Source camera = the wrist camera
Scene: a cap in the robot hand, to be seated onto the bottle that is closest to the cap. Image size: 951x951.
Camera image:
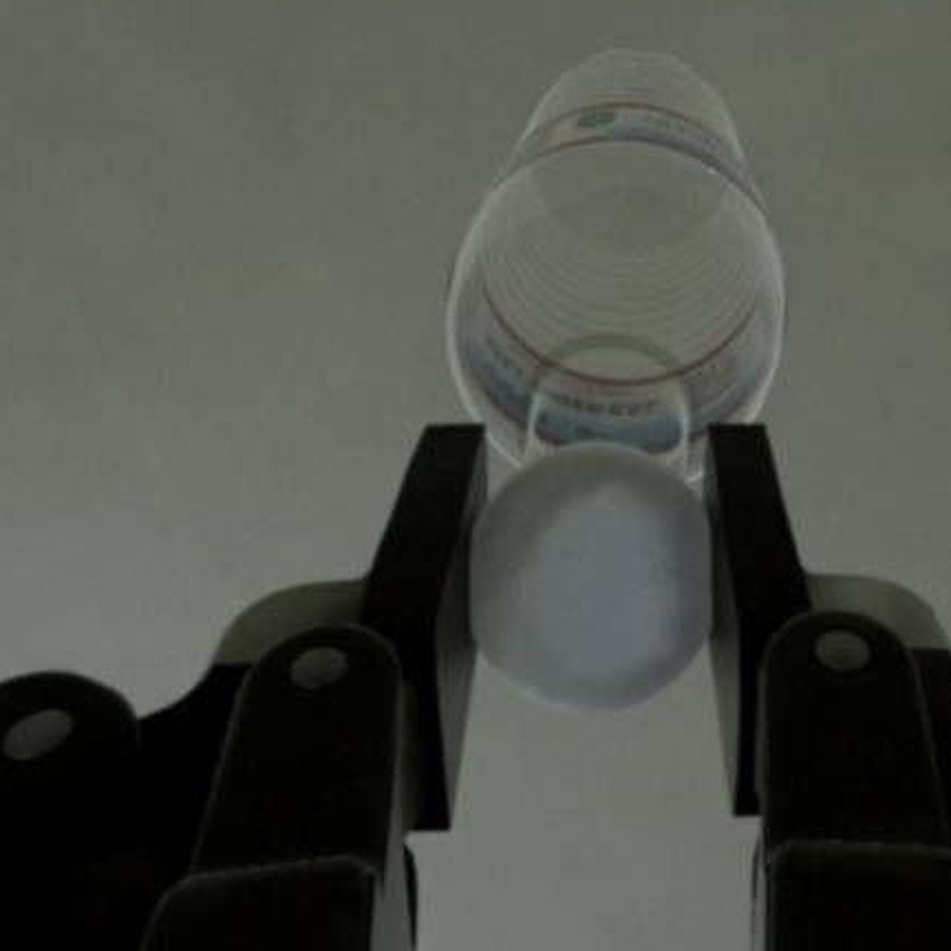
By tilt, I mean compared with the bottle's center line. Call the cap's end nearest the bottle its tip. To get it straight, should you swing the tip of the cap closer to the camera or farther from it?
closer
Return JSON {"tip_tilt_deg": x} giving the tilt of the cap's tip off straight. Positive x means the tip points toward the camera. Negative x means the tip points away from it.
{"tip_tilt_deg": -27}
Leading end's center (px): [594, 564]
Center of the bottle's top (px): [606, 456]
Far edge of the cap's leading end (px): [585, 693]
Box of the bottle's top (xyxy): [526, 382, 688, 527]
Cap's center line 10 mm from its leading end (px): [592, 578]
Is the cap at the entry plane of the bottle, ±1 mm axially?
No
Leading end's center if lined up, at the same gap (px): [600, 563]
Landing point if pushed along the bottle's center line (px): [602, 457]
